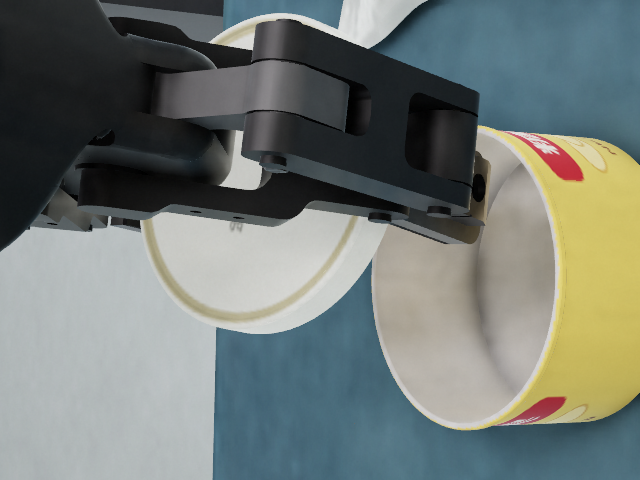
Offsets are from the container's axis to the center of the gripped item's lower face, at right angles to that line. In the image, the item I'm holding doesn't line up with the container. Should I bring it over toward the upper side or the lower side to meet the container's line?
lower

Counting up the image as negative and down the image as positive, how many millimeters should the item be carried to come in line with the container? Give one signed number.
+22 mm

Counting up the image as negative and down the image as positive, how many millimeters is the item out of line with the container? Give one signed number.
-22 mm

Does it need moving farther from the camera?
No.

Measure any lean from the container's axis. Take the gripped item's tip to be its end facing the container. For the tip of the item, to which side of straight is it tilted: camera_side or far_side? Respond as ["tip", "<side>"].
["tip", "far_side"]

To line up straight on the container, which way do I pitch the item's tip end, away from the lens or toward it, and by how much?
Toward the lens, 16°

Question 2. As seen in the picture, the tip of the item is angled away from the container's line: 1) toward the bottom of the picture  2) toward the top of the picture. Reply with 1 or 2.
1

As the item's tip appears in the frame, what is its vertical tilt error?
Tip tilted down
